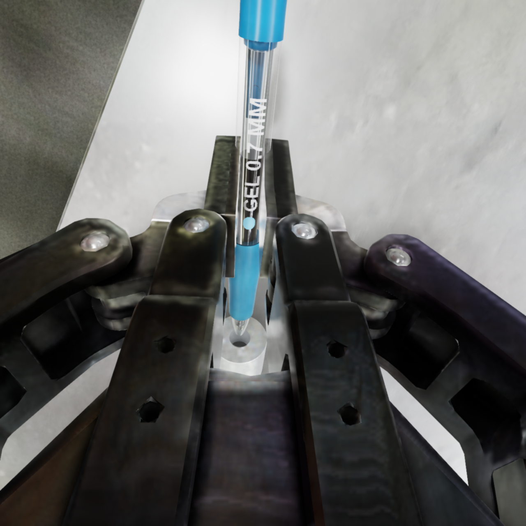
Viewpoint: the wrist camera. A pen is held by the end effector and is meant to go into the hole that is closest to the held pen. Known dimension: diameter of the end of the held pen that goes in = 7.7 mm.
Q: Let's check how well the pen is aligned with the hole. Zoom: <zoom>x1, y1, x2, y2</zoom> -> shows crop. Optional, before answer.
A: <zoom>180, 280, 290, 390</zoom>
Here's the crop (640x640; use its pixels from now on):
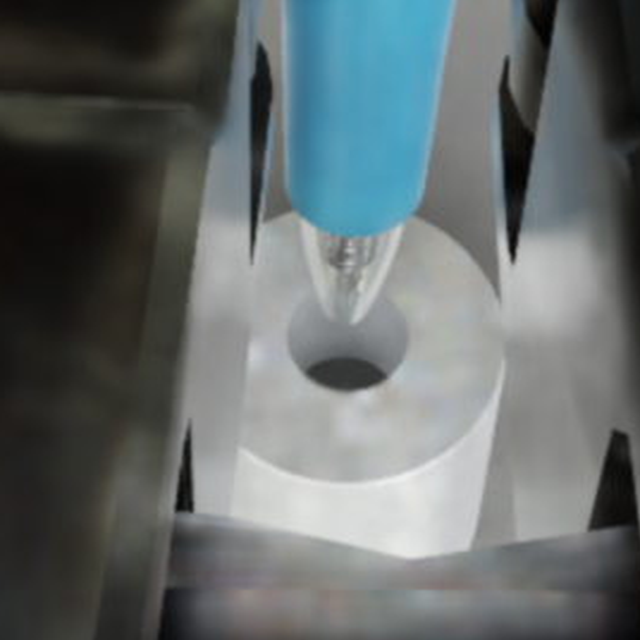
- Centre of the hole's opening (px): (347, 336)
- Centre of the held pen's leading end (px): (345, 305)
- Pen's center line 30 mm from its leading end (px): (365, 31)
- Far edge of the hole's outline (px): (351, 282)
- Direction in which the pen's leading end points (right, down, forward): [-0.09, 0.73, 0.68]
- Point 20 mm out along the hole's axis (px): (356, 199)
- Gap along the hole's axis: 9 mm
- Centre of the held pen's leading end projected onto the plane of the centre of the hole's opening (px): (342, 364)
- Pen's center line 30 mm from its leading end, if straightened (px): (359, 72)
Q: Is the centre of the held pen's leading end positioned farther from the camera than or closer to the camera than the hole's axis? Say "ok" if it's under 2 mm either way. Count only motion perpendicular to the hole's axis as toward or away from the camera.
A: Closer
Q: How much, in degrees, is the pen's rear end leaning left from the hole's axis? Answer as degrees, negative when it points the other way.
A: -1
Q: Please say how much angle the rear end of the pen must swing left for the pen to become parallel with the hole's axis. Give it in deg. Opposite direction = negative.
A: 1
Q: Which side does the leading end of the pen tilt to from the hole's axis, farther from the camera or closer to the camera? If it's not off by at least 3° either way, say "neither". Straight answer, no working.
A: Closer
